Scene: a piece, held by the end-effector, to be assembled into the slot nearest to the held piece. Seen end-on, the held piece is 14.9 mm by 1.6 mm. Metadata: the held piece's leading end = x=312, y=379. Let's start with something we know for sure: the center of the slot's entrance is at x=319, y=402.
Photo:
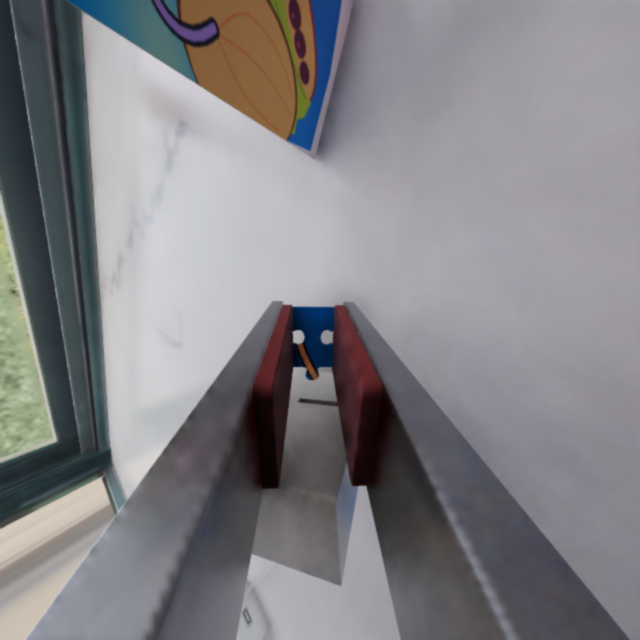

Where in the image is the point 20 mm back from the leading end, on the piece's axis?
x=312, y=321

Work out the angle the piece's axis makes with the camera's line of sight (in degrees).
68.0°

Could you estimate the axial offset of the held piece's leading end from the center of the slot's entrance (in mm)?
10 mm

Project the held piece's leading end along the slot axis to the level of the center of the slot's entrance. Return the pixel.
x=314, y=406

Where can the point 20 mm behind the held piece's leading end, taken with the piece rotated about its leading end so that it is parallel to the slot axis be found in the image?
x=307, y=321

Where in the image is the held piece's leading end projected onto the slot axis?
x=317, y=376

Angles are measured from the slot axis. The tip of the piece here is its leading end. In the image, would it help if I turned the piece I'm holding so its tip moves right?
Yes

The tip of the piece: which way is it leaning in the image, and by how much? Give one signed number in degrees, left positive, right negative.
4.5°

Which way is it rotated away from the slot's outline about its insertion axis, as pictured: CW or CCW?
CCW

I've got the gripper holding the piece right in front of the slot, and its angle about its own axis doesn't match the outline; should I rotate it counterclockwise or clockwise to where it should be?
Rotate it 20.8° clockwise.

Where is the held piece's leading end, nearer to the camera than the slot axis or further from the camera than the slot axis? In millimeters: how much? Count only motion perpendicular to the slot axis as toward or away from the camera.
Nearer, 2 mm
